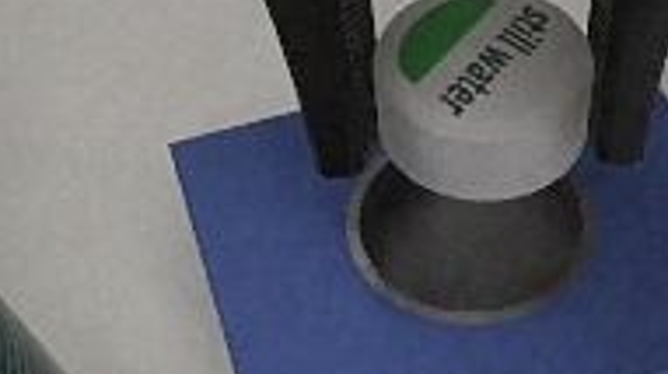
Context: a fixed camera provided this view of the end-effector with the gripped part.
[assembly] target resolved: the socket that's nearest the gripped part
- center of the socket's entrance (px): [471, 217]
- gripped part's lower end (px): [483, 119]
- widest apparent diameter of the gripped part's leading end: 209 px
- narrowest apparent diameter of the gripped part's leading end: 155 px
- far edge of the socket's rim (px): [472, 133]
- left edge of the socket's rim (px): [358, 216]
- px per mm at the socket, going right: 6.1
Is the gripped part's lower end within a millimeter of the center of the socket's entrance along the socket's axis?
no
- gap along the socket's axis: 17 mm
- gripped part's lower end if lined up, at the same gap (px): [471, 145]
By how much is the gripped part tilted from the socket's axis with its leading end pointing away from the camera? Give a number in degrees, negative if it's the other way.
0
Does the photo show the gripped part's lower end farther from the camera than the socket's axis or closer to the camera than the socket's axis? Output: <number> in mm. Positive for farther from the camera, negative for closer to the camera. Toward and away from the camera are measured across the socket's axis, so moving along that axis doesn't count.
+5
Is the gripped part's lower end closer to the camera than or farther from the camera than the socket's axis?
farther
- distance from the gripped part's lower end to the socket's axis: 6 mm
